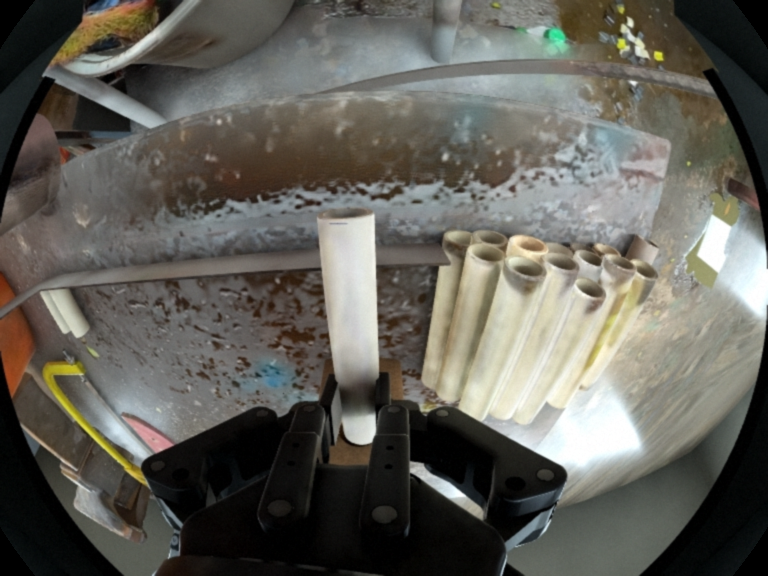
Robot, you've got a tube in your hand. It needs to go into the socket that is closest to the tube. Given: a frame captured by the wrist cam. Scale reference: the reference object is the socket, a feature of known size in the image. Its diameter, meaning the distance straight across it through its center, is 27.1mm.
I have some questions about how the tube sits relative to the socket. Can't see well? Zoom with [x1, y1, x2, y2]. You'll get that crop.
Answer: [280, 320, 450, 490]
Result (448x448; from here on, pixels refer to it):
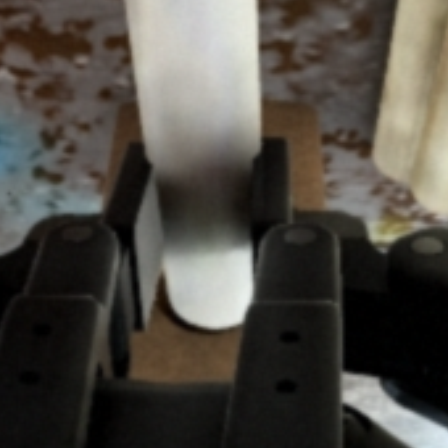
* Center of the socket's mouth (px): (208, 280)
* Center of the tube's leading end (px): (217, 291)
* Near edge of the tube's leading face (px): (221, 329)
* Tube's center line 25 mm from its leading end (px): (210, 217)
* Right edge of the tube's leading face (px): (266, 286)
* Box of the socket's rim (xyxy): [151, 229, 265, 333]
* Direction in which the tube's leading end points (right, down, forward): [0.02, 0.90, 0.43]
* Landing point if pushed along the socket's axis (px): (218, 300)
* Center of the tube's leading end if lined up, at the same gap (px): (207, 270)

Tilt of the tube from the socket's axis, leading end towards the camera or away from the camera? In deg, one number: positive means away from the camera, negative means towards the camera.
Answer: -21

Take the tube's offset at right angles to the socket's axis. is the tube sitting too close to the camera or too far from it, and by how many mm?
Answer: too close to the camera, 5.4 mm

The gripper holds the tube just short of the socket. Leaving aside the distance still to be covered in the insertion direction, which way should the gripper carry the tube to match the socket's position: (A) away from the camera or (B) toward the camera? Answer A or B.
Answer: A
